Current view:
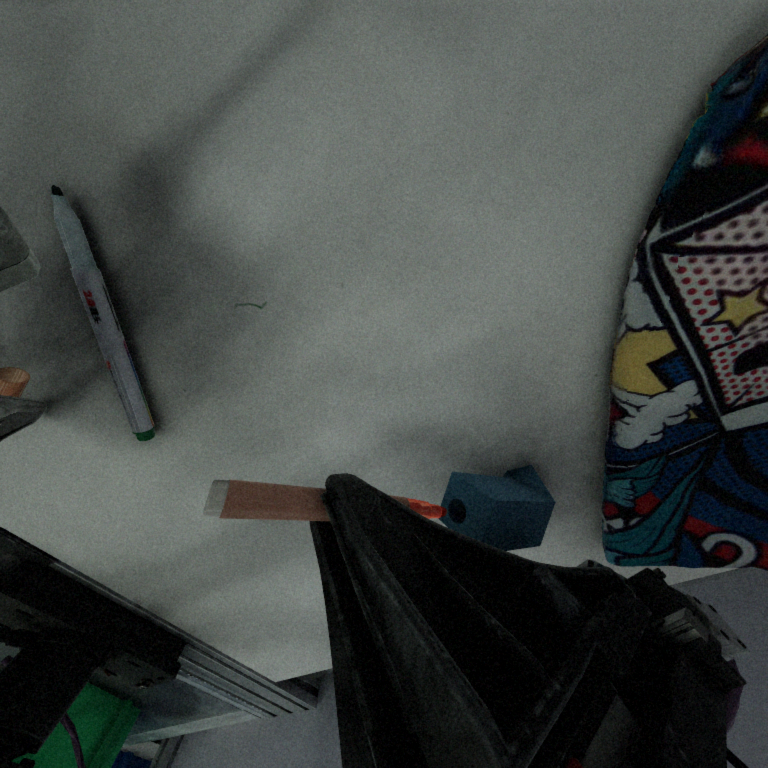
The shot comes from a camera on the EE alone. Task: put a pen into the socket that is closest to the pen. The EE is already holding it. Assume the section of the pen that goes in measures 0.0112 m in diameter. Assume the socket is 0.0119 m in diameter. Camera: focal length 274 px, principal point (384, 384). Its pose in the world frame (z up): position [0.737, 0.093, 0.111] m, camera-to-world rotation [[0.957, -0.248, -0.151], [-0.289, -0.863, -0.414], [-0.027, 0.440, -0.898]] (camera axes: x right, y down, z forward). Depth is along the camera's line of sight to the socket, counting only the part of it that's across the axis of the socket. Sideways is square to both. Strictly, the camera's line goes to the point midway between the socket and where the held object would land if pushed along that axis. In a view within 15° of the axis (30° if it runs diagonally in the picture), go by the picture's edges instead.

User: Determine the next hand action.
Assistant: Swing the pen's tail end 2.7° toward the bottom of the picture and 3.8° toward the viewer, pivoting on its leading end. Then push it straight in.
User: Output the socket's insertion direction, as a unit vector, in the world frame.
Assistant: [0.63, -0.67, -0.39]
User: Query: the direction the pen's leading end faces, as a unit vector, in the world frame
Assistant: [0.67, -0.66, -0.32]
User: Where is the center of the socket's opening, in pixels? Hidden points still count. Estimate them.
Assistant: (456, 511)
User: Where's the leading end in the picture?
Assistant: (446, 511)
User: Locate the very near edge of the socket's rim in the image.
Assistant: (466, 510)
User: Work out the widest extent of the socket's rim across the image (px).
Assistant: 25
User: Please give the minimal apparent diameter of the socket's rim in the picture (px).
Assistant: 18
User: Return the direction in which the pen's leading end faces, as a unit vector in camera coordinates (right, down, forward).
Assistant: [0.85, 0.26, 0.46]
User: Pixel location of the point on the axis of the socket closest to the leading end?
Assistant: (446, 511)
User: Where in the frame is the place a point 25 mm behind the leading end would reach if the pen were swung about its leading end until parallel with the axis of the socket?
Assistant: (408, 512)
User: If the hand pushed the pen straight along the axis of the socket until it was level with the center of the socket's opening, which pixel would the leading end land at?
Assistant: (457, 511)
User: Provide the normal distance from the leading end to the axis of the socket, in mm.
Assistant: 0.3
